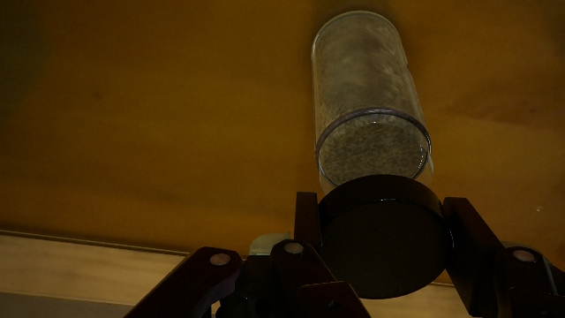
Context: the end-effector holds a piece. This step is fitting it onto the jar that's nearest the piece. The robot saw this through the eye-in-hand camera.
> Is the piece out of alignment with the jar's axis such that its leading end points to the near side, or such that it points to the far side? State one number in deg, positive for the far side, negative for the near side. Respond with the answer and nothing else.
7

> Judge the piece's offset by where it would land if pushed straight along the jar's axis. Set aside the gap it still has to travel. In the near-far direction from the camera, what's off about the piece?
It's too far from the camera.

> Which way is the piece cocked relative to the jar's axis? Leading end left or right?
Left

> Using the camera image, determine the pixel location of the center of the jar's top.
(376, 177)

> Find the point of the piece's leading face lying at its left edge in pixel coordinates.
(310, 236)

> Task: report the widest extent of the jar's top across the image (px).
114 px

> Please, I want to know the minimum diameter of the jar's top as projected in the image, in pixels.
79 px

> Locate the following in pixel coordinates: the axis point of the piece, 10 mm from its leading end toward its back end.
(381, 248)

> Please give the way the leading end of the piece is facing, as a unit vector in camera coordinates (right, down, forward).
[0.02, -0.58, 0.82]

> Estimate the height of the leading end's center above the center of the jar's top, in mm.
19.6 mm

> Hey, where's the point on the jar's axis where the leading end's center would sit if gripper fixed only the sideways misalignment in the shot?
(382, 219)

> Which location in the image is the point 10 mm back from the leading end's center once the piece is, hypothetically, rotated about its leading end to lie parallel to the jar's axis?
(380, 251)

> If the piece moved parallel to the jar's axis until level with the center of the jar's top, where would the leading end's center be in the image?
(370, 184)
